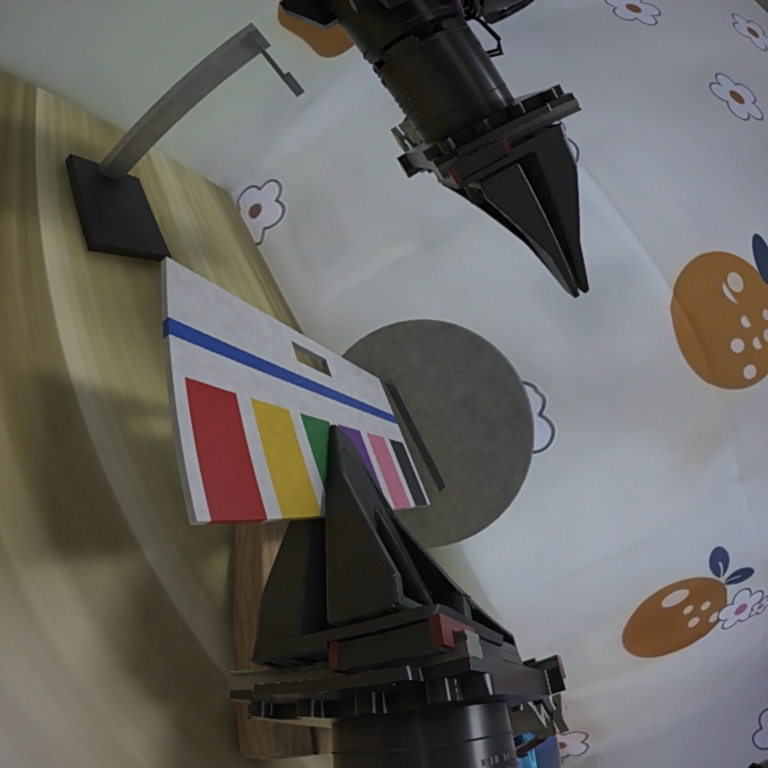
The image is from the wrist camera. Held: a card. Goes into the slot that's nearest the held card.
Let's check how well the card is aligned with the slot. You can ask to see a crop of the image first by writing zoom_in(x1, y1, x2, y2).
zoom_in(120, 260, 520, 660)
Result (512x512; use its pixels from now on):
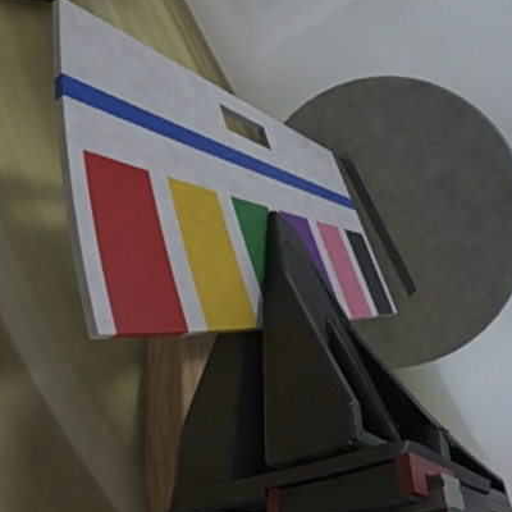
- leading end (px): (360, 230)
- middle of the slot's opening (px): (377, 223)
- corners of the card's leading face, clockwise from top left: (326, 155), (332, 152), (396, 311), (390, 314)
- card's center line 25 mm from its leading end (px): (336, 223)
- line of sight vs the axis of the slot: 15°
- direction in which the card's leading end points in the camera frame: [0.42, 0.24, 0.88]
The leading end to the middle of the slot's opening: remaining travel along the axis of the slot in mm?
Can't tell exactly from this far: roughly 26 to 53 mm. A closer look would help.
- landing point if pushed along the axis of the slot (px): (381, 227)
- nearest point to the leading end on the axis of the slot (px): (356, 225)
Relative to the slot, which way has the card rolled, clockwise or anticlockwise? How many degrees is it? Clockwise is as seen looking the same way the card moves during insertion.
clockwise, 1°
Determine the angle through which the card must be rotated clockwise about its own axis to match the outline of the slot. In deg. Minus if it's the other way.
-1
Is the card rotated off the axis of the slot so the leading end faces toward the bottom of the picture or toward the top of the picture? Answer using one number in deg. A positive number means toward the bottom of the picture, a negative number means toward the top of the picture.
8
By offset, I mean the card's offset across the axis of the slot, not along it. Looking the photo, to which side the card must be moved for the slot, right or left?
Left
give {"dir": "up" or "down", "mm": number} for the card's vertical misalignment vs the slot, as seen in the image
{"dir": "down", "mm": 2}
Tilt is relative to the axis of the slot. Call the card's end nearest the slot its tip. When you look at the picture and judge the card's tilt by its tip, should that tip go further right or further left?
The tip should go further left.
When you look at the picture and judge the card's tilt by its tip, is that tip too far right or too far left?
The tip is too far right.
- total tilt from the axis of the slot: 10°
